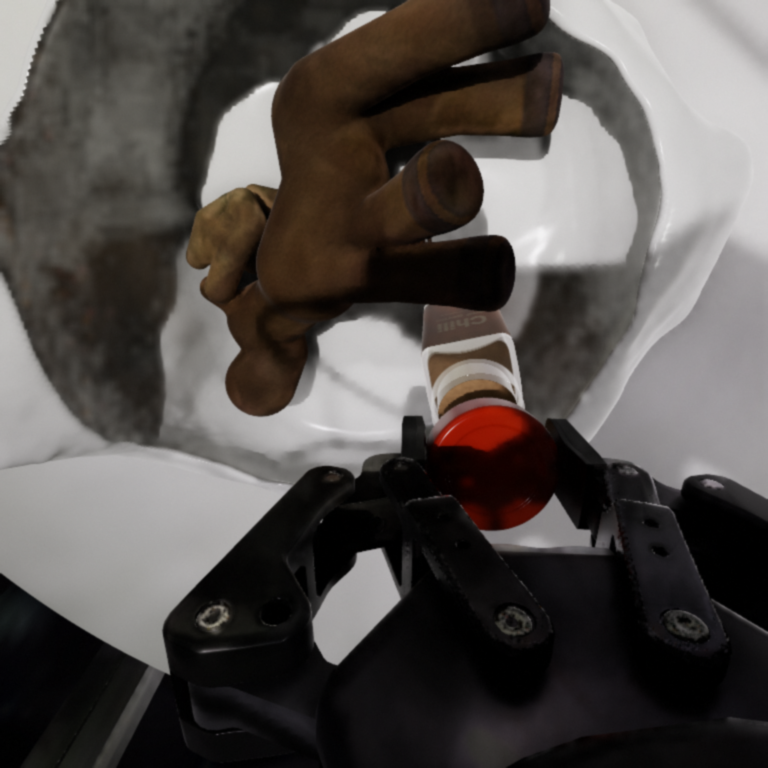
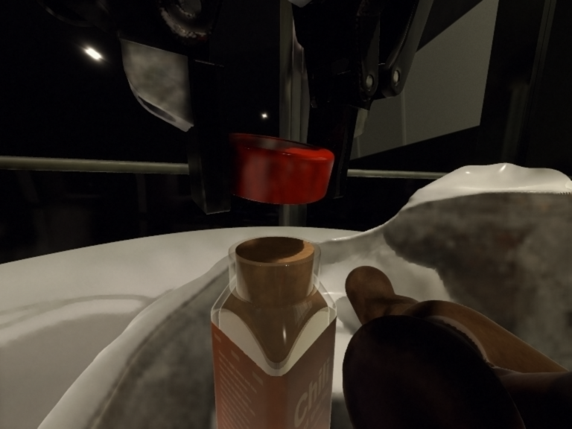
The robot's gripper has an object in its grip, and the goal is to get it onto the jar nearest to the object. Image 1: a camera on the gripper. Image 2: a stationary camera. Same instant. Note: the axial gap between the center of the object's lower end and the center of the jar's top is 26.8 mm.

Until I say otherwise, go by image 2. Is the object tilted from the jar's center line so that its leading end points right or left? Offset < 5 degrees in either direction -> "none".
left

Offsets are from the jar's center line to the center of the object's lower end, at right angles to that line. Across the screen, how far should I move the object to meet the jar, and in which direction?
1.5 mm to the right

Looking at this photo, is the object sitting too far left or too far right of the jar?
It's sitting too far left.

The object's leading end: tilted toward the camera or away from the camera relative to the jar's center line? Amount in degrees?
17.5 degrees away
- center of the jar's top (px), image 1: [477, 414]
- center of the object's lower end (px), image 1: [485, 456]
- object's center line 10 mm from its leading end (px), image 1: [490, 465]
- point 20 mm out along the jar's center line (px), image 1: [482, 441]
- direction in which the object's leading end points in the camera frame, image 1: [0.04, -0.15, 0.99]
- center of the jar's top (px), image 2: [275, 246]
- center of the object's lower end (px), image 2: [272, 182]
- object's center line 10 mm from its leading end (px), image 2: [275, 156]
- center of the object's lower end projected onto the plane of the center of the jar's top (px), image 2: [271, 245]
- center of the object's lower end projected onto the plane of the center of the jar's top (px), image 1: [478, 418]

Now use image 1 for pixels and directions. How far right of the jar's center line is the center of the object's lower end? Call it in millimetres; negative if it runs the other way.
0.1

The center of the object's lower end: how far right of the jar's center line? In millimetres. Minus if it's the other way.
0.1

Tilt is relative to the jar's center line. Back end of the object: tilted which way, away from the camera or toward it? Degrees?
Toward the camera, 17.2°

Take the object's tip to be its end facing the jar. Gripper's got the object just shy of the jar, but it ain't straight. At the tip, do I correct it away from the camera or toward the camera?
Toward

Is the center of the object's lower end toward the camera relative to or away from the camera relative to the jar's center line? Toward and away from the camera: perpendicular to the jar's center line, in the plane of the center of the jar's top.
away
